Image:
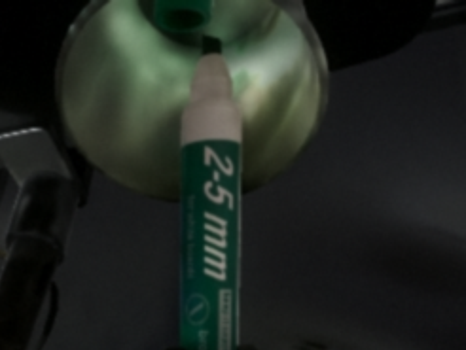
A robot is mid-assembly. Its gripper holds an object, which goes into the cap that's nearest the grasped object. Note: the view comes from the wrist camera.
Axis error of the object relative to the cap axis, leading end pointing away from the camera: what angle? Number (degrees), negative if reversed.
1

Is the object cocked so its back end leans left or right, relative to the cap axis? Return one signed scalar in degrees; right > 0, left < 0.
3

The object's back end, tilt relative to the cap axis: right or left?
Right

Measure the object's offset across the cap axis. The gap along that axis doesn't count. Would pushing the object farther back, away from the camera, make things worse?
No

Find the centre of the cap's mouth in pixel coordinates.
[182, 19]

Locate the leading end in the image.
[209, 34]

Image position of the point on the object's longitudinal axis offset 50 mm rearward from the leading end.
[207, 216]

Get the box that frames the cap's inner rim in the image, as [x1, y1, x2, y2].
[160, 9, 204, 29]

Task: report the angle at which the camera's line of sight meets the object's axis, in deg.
66°

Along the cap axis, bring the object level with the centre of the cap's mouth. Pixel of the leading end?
[211, 13]
